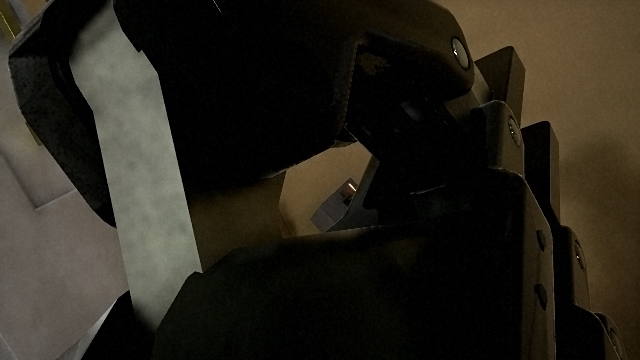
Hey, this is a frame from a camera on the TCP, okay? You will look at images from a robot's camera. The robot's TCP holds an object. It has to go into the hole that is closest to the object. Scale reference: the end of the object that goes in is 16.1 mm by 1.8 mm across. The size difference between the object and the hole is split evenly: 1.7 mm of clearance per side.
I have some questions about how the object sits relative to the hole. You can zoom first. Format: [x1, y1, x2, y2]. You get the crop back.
[300, 150, 400, 250]
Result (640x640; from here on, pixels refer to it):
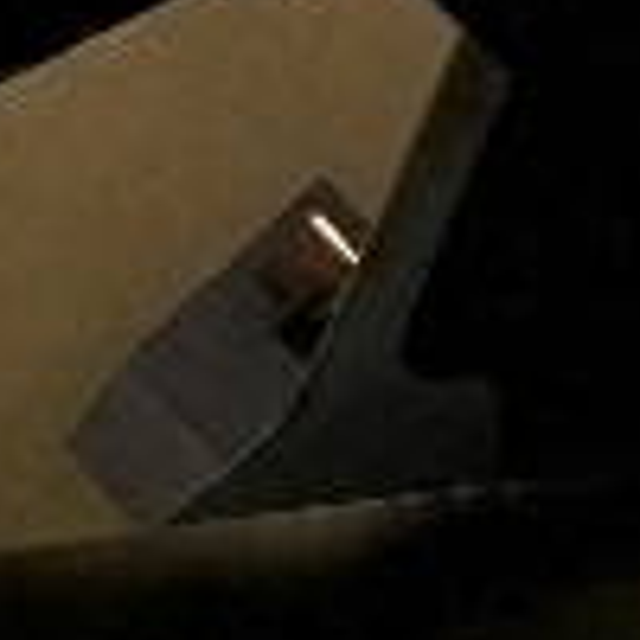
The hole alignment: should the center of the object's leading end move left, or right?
right
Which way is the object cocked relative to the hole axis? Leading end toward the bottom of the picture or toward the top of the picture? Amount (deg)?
Hard to tell from this view: somewhere between 12° up and 22° down. A closer look or another angle would help.
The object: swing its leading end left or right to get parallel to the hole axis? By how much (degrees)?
Can't tell exactly from this view: probably between 11° left and 22° right. A closer look or another angle would help.
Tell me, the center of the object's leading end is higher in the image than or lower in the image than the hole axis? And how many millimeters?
4 mm higher
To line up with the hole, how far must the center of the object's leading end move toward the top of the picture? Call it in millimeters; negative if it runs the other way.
-4
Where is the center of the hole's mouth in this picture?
(369, 386)
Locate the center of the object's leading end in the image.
(317, 339)
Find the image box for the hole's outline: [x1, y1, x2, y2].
[272, 294, 463, 480]
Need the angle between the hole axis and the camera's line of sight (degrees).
14
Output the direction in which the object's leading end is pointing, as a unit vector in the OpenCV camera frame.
[-0.12, 0.18, 0.98]
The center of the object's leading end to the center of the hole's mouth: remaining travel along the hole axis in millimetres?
Can't tell exactly from nearly end-on: probably 0 to 16 mm. A look from the side would settle it.
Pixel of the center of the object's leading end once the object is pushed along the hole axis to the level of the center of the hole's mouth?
(313, 342)
